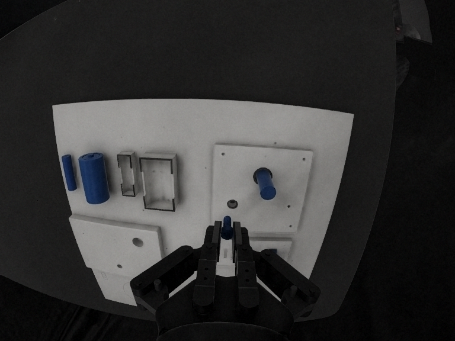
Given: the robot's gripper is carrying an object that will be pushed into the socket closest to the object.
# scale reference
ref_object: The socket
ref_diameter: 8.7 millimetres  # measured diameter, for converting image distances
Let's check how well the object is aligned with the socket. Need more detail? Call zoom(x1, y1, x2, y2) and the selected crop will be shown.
zoom(190, 160, 290, 260)
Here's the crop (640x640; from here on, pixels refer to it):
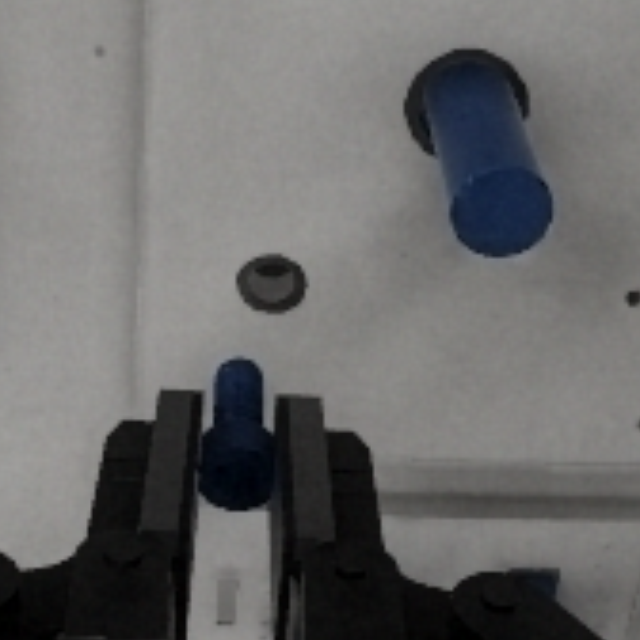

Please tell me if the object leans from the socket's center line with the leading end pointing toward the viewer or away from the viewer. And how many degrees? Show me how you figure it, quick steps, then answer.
If it were straight, the object would be seen about 34° from end-on
It's seen about 34° from end-on
Its rear end leans 34 - 34 = 0°
=> 0 deg

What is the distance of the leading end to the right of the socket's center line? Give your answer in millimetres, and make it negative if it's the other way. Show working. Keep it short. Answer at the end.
Leading end at (239, 377), socket at (271, 284)
Gap along the axis ≈ 33.9 mm
Pushed straight in, it lands at (244, 275)
Its miss has a component of 27.6 px to the left
Scale that way ≈ 5.44 px/mm
Offset = 27.6 / 5.44 = 5.1 mm
=> -5.1
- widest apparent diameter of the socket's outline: 48 px
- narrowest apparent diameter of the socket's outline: 40 px
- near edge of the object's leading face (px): (240, 357)
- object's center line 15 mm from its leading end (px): (238, 430)
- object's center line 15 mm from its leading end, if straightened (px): (236, 430)
